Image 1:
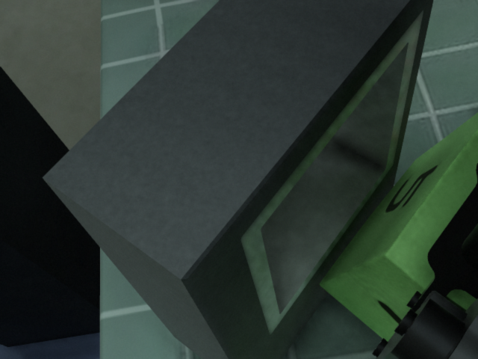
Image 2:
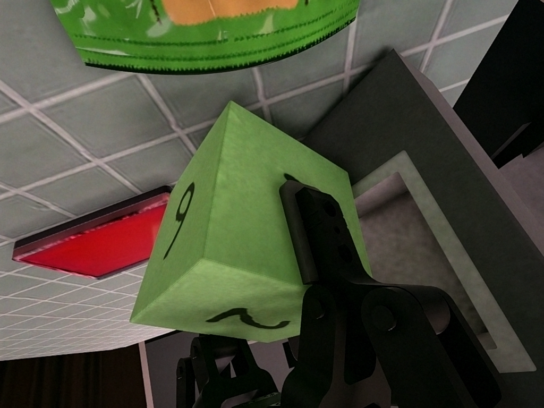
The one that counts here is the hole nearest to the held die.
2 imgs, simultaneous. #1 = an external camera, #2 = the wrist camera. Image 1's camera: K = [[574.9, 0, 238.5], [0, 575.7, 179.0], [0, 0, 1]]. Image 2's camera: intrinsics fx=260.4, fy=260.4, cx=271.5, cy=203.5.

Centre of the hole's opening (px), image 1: [337, 191]
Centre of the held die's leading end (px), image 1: [401, 194]
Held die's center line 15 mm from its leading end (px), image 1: [435, 222]
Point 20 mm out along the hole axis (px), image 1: [391, 222]
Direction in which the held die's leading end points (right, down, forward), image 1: [-0.76, -0.64, 0.10]
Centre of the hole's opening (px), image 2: [366, 275]
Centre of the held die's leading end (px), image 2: [309, 258]
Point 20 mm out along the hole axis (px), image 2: [340, 279]
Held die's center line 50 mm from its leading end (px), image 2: [225, 228]
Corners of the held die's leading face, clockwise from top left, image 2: [270, 230], [349, 172], [384, 313], [269, 343]
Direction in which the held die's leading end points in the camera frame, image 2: [0.81, 0.37, 0.46]
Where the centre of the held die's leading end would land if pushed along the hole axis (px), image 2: [327, 256]
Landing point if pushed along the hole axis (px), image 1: [365, 174]
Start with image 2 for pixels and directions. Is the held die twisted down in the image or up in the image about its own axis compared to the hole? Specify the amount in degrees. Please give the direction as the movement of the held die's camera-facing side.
Up, 1°
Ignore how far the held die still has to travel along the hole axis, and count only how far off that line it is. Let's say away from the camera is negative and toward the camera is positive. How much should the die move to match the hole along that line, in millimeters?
+22.4 mm
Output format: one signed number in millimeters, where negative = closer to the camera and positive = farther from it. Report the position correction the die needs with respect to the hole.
-22.4
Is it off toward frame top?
Yes
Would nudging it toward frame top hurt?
Yes
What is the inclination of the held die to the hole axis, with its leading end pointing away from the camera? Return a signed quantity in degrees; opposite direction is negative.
-2
